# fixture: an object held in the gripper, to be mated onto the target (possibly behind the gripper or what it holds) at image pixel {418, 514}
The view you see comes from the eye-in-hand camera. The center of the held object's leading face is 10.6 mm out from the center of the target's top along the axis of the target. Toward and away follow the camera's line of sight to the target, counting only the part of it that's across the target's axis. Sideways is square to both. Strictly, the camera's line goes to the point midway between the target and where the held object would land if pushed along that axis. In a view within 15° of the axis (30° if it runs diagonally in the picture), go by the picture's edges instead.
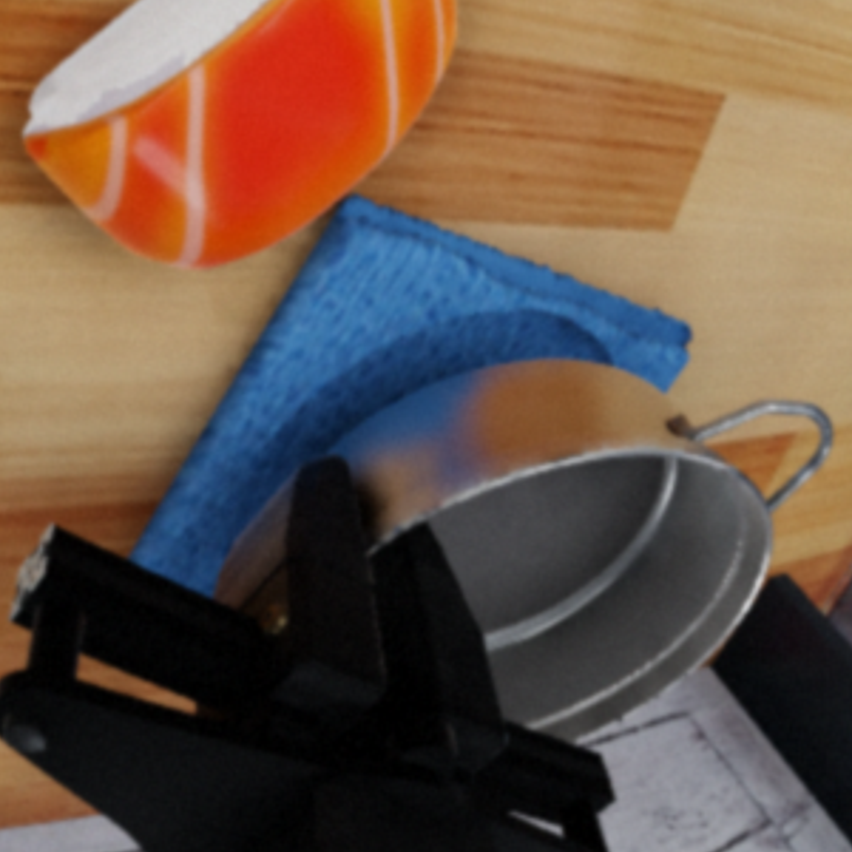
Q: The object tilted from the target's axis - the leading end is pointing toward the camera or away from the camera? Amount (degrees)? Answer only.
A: away, 4°
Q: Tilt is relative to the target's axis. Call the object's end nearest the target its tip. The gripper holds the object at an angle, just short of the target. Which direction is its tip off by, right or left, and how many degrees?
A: Right, 9 degrees
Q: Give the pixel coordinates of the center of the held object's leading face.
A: x=484, y=522
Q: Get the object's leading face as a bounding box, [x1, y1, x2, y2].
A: [272, 354, 678, 651]
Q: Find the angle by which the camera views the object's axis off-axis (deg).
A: 53°
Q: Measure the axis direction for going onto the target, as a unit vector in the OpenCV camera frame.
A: [-0.44, -0.55, 0.71]
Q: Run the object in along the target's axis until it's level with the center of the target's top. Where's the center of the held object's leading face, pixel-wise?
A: x=461, y=488
